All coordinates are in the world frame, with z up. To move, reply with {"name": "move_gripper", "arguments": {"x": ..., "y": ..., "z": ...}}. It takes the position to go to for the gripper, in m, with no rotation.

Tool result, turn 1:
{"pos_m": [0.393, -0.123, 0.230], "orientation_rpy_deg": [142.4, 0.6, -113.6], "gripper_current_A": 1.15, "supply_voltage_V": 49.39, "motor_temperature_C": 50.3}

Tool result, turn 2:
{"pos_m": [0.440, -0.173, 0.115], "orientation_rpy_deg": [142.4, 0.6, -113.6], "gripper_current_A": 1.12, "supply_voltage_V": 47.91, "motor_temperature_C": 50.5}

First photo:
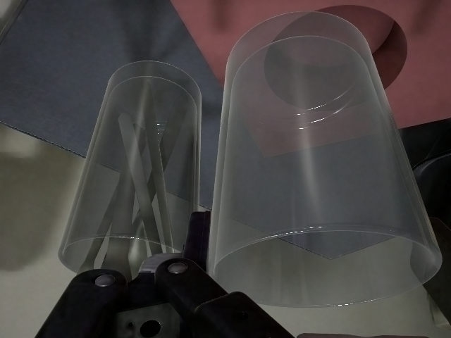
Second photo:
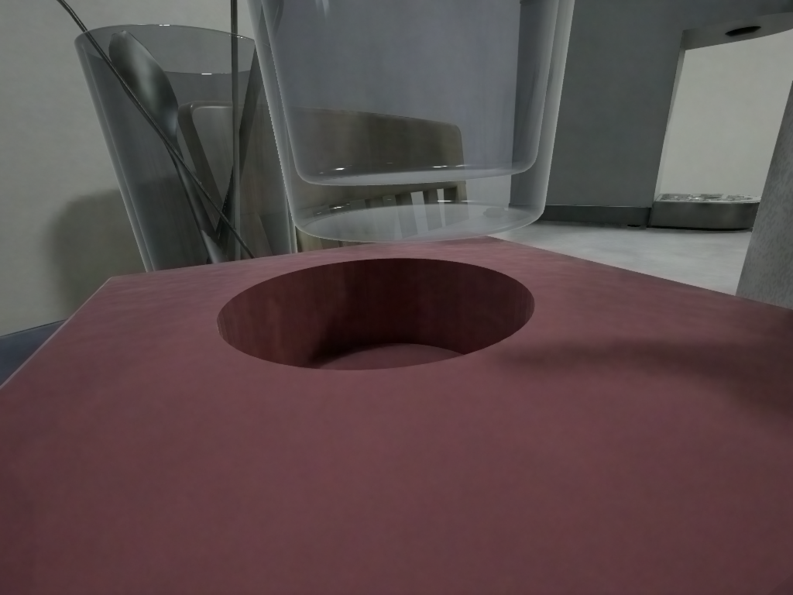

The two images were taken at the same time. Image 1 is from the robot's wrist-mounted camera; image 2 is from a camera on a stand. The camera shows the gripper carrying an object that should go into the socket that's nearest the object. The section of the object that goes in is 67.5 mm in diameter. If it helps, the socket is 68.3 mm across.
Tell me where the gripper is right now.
[0.440, -0.173, 0.115]
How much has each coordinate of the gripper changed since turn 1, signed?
[0.047, -0.050, -0.115]
